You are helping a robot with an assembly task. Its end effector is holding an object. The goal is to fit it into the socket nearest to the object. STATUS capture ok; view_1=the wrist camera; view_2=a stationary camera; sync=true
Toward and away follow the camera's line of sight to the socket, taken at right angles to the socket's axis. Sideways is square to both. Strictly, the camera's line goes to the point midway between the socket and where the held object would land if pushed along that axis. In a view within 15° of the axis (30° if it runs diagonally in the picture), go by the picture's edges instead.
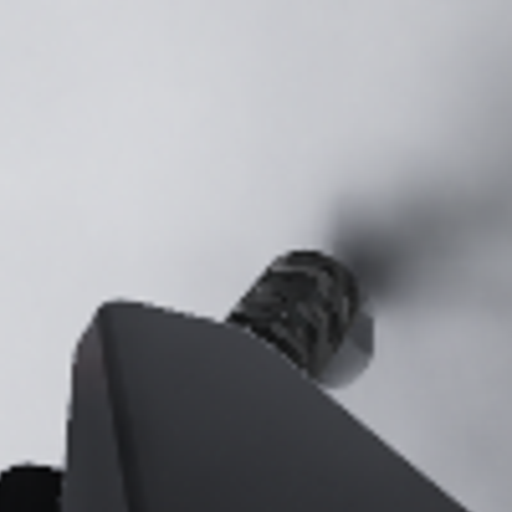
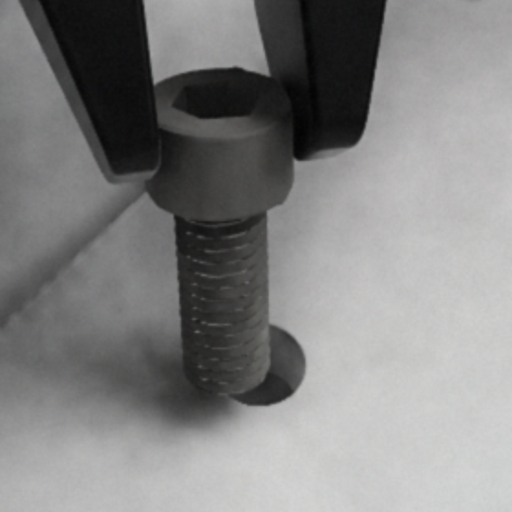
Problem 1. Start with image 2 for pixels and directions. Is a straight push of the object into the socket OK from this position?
No. Tilt the object's rear end 3 degrees right and 20 degrees to the near side, pivoting on its leading end. Shift the object 3 mm right and 3 mm to the far side. Then guide it straight in.
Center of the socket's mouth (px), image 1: x=325, y=333
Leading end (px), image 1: x=311, y=295
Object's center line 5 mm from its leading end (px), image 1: x=290, y=323
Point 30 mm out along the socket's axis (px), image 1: x=67, y=426
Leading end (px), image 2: x=226, y=368
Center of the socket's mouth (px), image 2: x=258, y=363
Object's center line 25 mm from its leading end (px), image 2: x=217, y=134
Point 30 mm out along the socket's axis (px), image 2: x=269, y=164
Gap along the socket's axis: 3 mm
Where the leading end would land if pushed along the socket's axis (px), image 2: x=226, y=385
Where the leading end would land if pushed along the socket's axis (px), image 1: x=333, y=287

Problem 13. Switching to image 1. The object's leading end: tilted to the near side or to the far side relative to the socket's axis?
Far side

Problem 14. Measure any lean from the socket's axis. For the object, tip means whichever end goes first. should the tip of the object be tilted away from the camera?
no

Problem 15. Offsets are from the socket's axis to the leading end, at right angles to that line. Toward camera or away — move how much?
2 mm away from the camera.

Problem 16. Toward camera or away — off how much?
2 mm toward the camera.

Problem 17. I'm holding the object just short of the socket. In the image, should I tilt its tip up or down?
Down
